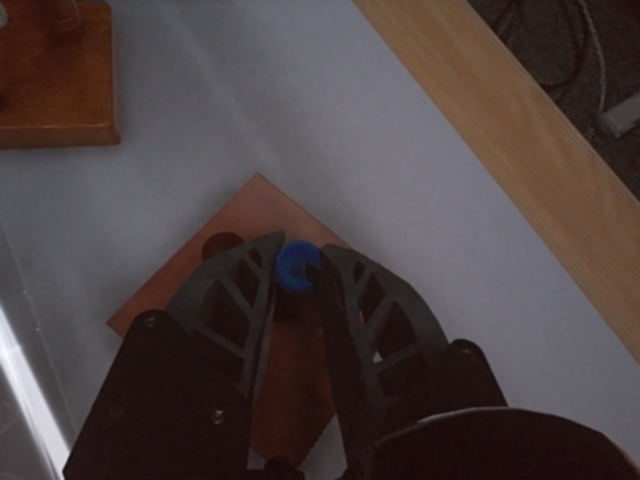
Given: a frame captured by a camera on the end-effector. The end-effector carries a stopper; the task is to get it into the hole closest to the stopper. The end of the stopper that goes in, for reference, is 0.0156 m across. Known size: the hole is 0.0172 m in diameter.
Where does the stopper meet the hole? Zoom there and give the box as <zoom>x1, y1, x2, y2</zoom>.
<zoom>210, 220, 360, 370</zoom>
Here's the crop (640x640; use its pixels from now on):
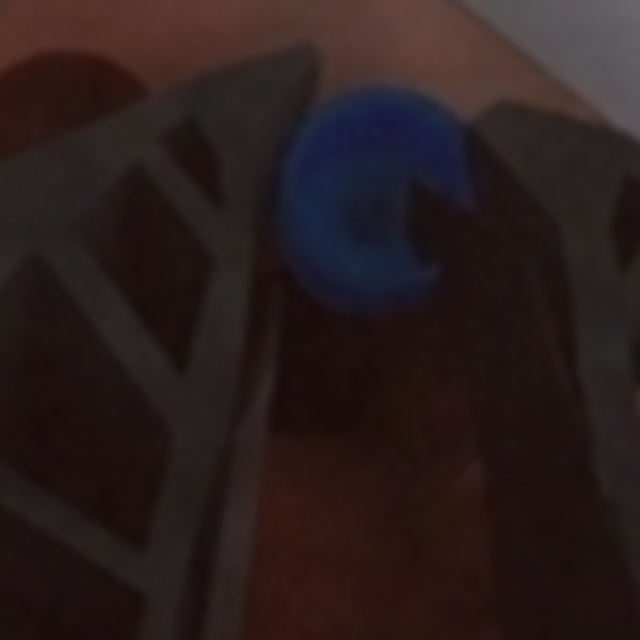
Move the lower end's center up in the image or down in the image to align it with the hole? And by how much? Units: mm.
7.2 mm down
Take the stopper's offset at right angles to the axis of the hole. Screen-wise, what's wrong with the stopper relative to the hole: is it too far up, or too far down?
It's too far up on the screen.
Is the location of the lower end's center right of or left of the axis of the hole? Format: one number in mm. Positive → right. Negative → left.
4.2
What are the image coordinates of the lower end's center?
(355, 249)
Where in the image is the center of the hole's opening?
(301, 335)
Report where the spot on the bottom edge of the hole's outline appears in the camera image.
(298, 436)
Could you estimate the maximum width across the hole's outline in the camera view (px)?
200
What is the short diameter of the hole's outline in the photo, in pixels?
196
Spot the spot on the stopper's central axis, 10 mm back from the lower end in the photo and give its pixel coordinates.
(370, 219)
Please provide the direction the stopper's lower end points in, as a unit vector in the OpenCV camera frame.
[-0.19, 0.33, 0.92]
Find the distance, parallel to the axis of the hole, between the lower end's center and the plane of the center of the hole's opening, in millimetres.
Hard to tell from nearly end-on: roughly 0 to 12 mm. A side view would settle it.
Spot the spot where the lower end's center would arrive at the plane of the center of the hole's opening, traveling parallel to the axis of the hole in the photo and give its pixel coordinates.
(351, 256)
